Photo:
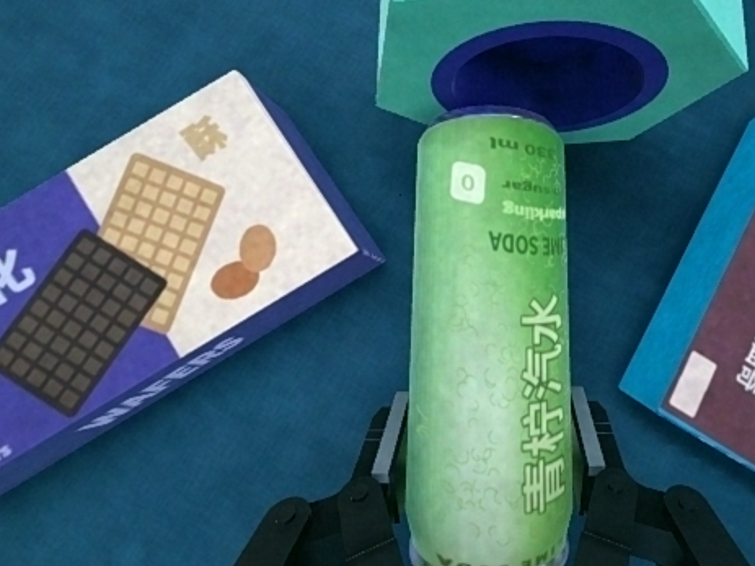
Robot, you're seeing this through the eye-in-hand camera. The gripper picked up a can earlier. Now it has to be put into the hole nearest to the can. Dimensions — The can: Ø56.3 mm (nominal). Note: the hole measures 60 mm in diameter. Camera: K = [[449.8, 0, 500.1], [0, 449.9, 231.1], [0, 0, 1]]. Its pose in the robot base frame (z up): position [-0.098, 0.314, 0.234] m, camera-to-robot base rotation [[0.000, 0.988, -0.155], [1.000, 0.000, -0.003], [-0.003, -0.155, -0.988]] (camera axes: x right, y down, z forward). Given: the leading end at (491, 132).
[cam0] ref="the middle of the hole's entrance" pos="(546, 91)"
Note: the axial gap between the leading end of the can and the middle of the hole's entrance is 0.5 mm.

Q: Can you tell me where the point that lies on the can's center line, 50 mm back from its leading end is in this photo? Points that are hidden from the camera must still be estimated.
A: (490, 259)
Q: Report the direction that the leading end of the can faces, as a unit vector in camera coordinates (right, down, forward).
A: [0.00, -0.98, 0.17]
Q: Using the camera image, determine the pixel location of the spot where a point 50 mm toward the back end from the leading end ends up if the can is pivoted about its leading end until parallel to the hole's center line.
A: (490, 259)
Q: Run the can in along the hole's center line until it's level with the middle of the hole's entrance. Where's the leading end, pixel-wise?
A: (491, 131)
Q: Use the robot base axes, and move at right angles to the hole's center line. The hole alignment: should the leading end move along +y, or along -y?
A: +y
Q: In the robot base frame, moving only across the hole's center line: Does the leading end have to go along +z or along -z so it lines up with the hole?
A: +z
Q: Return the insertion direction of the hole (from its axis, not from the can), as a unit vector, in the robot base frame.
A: [-1.00, 0.00, 0.00]
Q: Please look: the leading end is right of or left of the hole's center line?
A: Left
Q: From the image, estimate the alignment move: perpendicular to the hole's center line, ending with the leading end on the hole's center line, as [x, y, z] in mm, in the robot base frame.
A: [0.0, 18.4, 34.1]
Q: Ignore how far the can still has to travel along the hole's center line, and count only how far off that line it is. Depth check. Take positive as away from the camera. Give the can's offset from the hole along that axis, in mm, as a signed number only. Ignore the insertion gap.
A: +33.5
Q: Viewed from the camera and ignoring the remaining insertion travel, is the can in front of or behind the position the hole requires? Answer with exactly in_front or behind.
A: behind
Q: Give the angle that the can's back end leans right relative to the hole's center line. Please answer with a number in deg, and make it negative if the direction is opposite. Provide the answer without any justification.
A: 0
